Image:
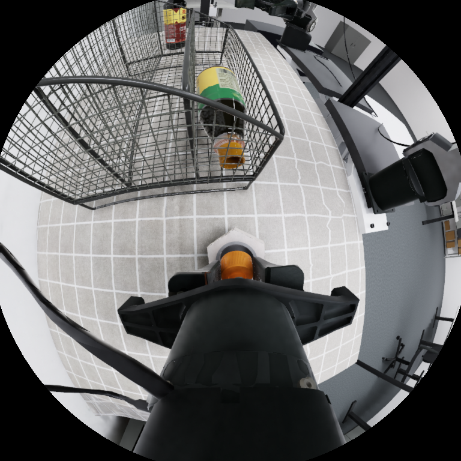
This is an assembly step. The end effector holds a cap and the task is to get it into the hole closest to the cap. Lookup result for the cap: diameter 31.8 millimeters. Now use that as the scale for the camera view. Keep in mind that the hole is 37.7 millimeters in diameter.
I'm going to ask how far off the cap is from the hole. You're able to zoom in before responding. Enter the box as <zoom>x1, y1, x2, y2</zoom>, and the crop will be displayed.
<zoom>170, 210, 270, 310</zoom>
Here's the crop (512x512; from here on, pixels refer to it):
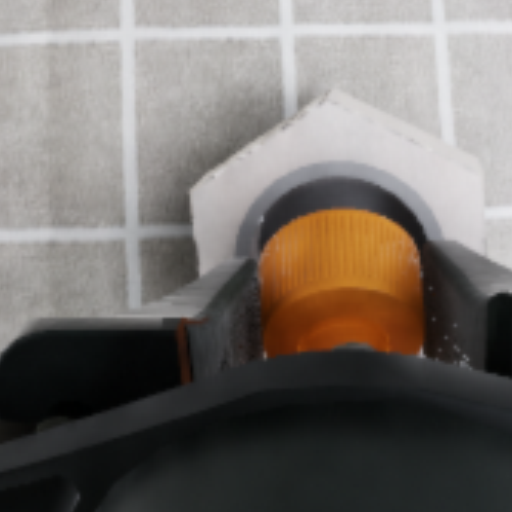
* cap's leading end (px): (339, 270)
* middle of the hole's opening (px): (340, 266)
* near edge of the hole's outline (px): (360, 179)
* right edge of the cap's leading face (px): (417, 276)
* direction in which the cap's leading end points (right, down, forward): [-0.02, -0.53, 0.85]
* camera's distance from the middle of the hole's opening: 17.6 cm
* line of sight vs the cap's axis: 43°
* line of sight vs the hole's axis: 20°
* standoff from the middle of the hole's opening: 7.2 mm
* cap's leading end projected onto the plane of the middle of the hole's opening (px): (342, 258)

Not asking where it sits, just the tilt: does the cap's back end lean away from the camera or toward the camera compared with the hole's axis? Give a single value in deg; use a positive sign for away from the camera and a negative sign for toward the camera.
+21

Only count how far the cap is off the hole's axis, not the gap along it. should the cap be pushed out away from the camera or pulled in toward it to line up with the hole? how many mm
pushed out away from the camera, 1.8 mm

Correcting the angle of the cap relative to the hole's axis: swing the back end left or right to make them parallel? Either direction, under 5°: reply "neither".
left

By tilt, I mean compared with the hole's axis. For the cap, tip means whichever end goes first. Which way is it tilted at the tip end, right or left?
left
